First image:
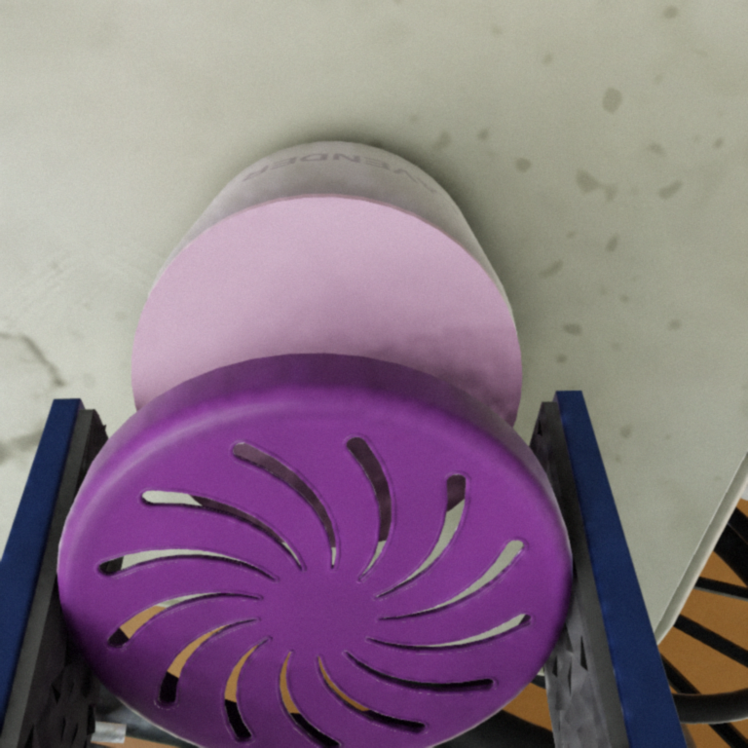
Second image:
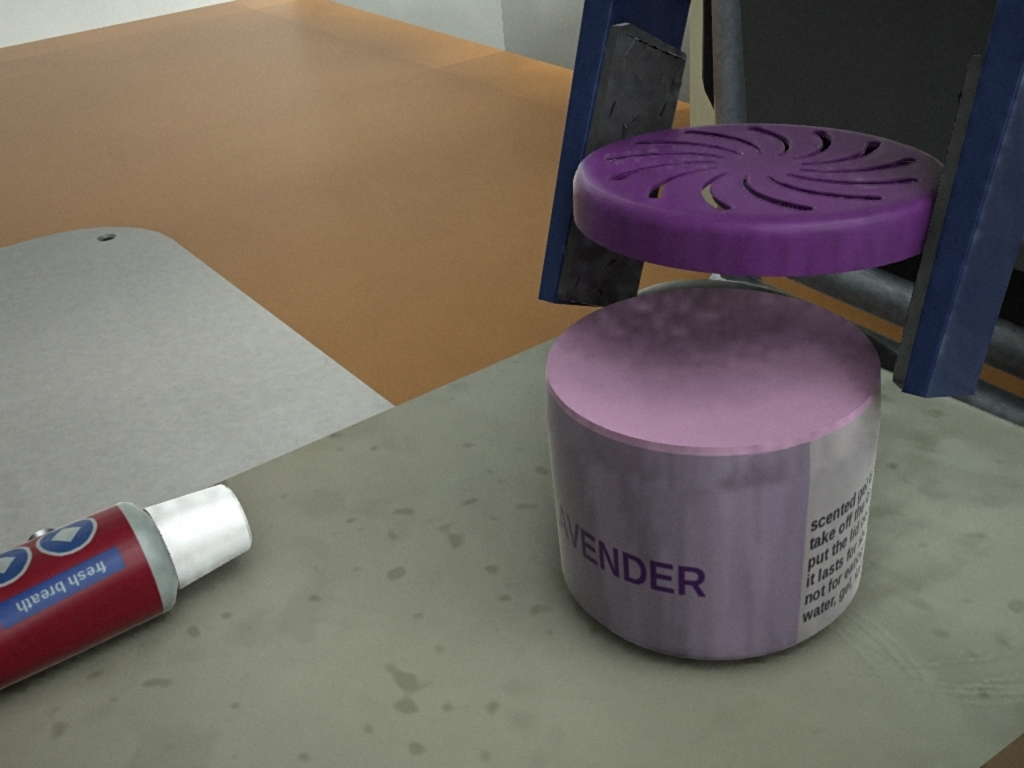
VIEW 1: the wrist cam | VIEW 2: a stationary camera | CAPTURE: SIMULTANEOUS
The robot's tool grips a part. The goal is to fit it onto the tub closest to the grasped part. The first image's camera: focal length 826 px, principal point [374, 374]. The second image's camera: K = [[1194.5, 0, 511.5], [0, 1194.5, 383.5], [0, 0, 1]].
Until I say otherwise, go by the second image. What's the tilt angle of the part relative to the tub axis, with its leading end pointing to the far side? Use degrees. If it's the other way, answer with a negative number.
-4.3

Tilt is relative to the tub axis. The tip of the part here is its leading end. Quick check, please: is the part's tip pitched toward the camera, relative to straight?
Yes

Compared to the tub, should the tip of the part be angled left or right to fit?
Right.

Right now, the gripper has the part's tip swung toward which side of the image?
Left

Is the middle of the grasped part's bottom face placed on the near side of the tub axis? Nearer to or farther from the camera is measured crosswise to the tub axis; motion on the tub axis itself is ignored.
no

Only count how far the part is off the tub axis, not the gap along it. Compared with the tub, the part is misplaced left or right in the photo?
Right
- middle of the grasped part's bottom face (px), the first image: [319, 565]
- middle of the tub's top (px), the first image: [327, 390]
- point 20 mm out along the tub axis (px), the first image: [322, 463]
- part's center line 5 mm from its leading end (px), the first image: [318, 593]
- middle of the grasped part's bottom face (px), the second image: [756, 212]
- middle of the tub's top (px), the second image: [709, 358]
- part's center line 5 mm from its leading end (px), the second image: [757, 183]
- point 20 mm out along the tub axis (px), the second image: [710, 251]
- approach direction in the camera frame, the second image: [0.08, 0.87, 0.49]
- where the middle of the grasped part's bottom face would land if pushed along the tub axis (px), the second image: [753, 326]
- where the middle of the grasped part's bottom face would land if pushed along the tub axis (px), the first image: [325, 472]

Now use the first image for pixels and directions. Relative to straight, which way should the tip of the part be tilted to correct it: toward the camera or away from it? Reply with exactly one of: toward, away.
away

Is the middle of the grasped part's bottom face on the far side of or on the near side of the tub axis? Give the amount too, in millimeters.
14.1 mm to the far side

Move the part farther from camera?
No
